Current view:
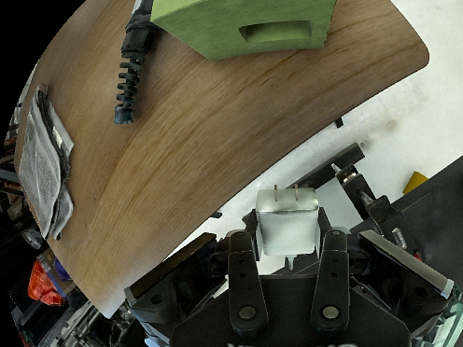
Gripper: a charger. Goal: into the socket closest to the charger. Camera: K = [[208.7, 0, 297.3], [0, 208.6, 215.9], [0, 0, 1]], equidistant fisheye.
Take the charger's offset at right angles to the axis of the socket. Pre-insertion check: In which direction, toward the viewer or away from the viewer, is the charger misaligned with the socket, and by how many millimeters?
Toward the viewer, 3.4 mm
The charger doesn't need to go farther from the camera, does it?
Yes, it does.
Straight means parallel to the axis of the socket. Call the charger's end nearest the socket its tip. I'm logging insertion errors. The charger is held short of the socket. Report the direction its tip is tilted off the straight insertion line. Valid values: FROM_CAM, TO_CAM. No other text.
TO_CAM
